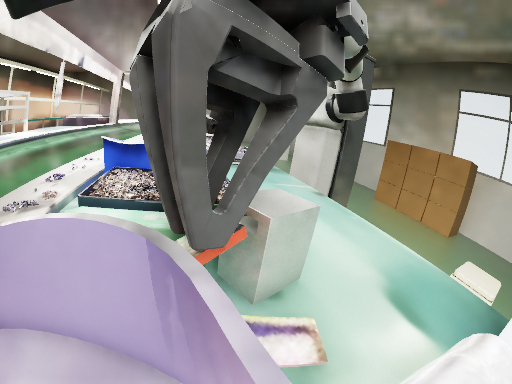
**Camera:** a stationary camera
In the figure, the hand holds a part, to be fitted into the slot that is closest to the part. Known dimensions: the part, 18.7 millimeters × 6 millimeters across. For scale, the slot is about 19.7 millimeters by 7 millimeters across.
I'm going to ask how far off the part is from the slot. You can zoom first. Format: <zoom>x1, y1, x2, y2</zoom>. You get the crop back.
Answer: <zoom>180, 170, 300, 290</zoom>
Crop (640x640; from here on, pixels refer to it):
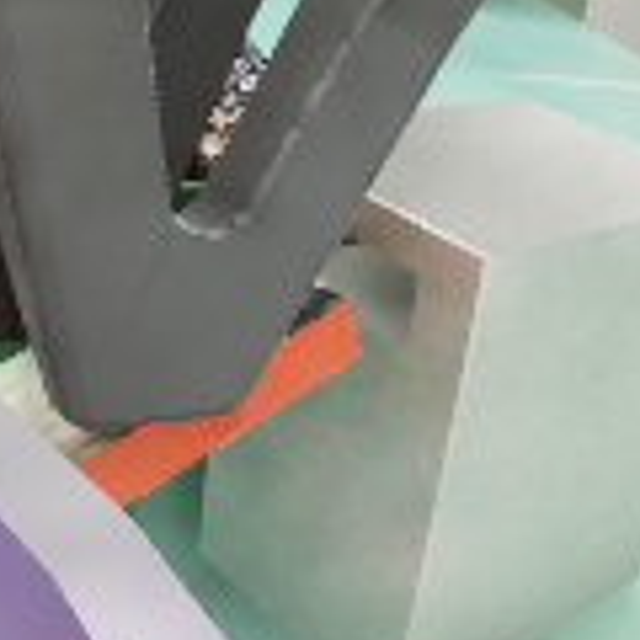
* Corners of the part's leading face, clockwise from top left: (219, 241), (349, 293), (365, 356), (236, 298)
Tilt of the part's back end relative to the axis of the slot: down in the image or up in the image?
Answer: Down
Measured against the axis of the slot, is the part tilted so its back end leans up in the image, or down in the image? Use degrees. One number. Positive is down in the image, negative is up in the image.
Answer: 16
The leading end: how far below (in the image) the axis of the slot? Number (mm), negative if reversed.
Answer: 2
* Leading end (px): (288, 296)
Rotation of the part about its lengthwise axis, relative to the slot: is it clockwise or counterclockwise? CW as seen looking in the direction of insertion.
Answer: Counterclockwise
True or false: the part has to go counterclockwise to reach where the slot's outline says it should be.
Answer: False.
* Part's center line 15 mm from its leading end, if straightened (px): (140, 329)
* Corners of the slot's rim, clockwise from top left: (270, 189), (419, 274), (406, 351), (261, 259)
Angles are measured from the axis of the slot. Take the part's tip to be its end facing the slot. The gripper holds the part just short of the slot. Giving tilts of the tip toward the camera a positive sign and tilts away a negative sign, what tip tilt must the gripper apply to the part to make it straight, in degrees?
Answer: -9°
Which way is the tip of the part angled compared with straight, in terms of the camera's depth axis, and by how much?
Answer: Toward the camera, 9°
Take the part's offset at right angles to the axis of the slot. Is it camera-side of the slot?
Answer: No.
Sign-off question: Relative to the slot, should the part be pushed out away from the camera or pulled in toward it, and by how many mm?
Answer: In toward the camera, 3 mm
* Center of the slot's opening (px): (334, 266)
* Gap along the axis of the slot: 3 mm
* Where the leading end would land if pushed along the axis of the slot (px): (318, 289)
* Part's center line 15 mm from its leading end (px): (145, 380)
